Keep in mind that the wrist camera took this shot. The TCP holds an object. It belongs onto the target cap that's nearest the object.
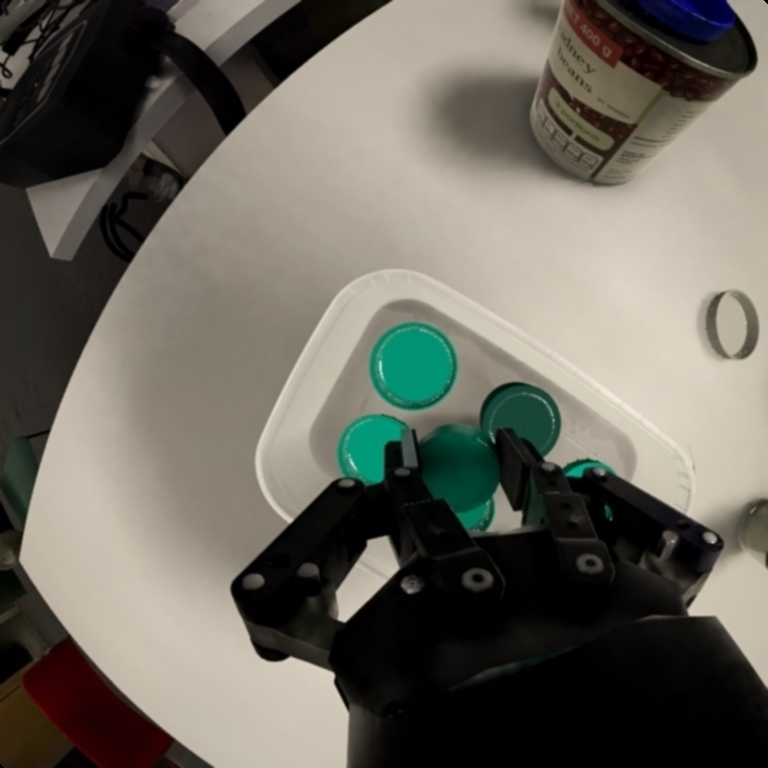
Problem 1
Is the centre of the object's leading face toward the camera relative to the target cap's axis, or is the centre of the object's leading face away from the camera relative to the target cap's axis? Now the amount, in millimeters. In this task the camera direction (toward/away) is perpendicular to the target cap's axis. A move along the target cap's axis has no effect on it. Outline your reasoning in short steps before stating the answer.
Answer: Leading end at (455,465), target cap at (454,511)
Gap along the axis ≈ 4.4 mm
Pushed straight on, it lands at (455,462)
Its miss has a component of 49.0 px toward the camera
Scale that way ≈ 1.89 px/mm
Offset = 49.0 / 1.89 = 25.9 mm
So: 25.9 mm toward
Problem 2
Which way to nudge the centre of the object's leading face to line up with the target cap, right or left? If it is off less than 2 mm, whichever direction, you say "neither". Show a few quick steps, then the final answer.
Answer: Leading end at (455,465), target cap at (454,511)
Gap along the axis ≈ 4.4 mm
Pushed straight on, it lands at (455,462)
Its miss has a component of 2.1 px right
Scale that way ≈ 2.05 px/mm
Offset = 2.1 / 2.05 = 1.0 mm
So: neither
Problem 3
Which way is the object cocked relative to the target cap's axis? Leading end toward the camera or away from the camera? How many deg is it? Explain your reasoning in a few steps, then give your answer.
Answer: If it were straight, the object would be seen about 18° from end-on
It's seen about 26° from end-on
Its rear end leans 26 - 18 = 8° away from the camera, so its leading end points toward the camera
So: 8° toward
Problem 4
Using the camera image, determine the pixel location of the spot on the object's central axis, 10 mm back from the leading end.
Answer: (455,475)
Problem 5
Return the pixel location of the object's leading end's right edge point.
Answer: (500,463)
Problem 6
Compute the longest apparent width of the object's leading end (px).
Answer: 88
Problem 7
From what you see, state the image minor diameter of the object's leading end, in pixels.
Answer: 80
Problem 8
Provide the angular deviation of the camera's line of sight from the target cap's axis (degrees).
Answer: 25
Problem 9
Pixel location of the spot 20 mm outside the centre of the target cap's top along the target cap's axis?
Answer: (454,530)
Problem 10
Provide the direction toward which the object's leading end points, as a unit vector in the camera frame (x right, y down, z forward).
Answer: [0.19, -0.23, 0.95]
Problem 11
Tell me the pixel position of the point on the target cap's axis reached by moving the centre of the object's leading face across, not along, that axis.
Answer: (454,515)
